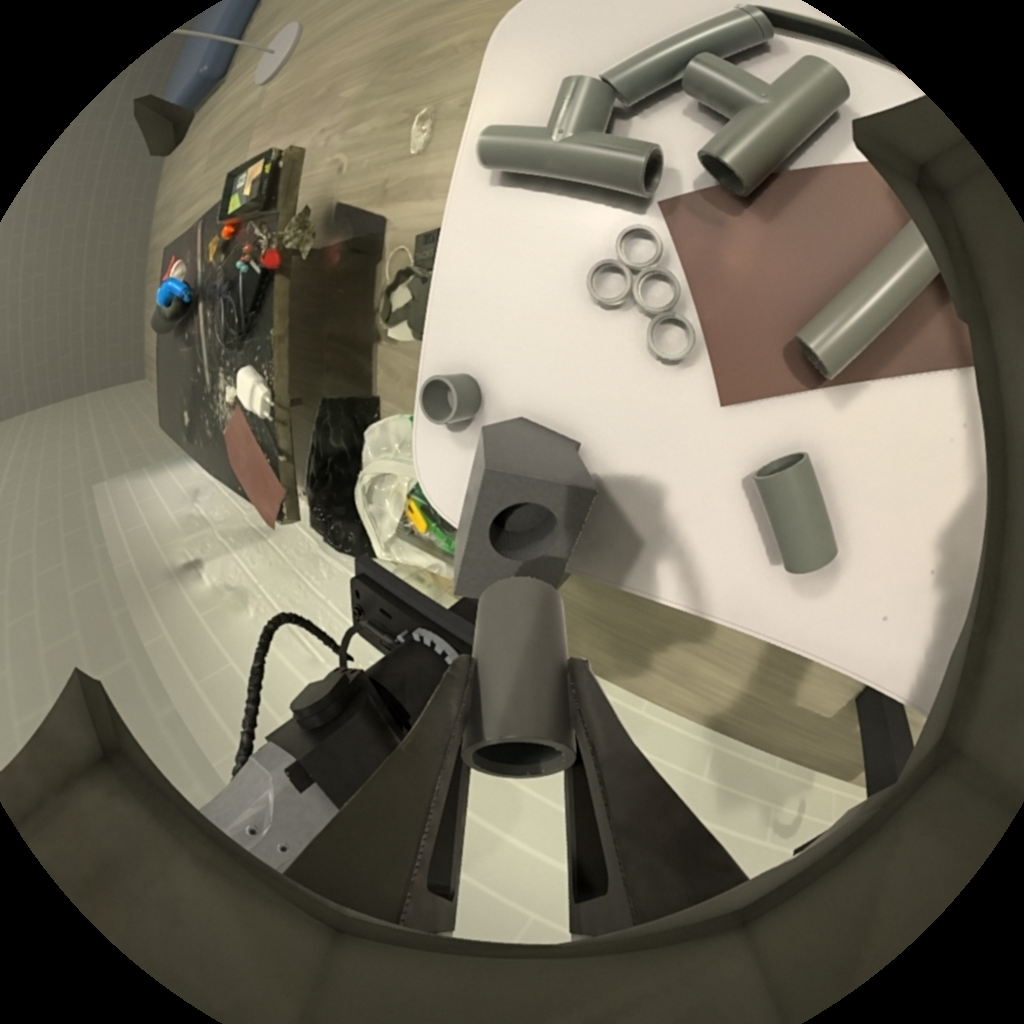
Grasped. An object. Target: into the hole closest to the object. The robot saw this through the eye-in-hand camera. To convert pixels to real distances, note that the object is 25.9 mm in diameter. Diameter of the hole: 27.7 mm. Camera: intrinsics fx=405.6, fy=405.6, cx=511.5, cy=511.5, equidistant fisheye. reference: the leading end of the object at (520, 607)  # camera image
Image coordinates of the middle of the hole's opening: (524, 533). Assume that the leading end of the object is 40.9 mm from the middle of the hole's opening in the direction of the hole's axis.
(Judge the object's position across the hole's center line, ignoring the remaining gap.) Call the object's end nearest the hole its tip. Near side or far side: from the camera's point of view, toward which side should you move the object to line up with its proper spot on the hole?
Far side

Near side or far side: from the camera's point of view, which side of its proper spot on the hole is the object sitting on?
Near side

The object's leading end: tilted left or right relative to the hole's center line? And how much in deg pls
Right, 7°

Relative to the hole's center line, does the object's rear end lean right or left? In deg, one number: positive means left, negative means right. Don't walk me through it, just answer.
7
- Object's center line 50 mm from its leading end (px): (518, 760)
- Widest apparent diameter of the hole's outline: 71 px
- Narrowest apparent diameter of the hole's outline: 57 px
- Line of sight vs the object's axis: 46°
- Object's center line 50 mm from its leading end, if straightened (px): (544, 758)
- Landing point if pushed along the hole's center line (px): (509, 531)
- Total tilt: 7°
